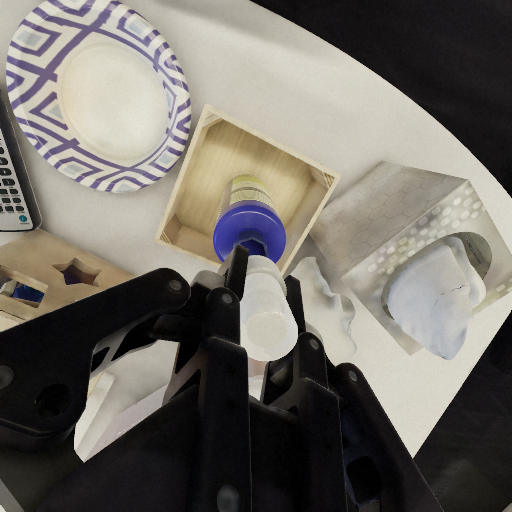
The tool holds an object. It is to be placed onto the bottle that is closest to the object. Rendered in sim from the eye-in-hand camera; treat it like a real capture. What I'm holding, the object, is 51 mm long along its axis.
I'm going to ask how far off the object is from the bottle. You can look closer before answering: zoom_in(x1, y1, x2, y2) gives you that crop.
zoom_in(170, 190, 350, 370)
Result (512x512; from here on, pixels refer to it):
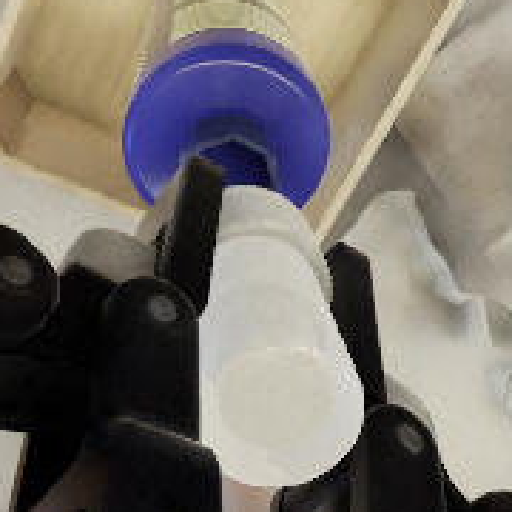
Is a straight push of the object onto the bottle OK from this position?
Not yet. Tilt the object's back end 3 degrees left and 5 degrees farther from the camera, pivoting on its leading end. Then slide it straight on.
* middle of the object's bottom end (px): x=239, y=256
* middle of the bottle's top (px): x=230, y=180
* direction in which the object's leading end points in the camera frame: [-0.11, -0.32, 0.94]
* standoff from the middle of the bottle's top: 33.9 mm
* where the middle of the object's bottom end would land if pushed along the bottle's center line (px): x=232, y=182
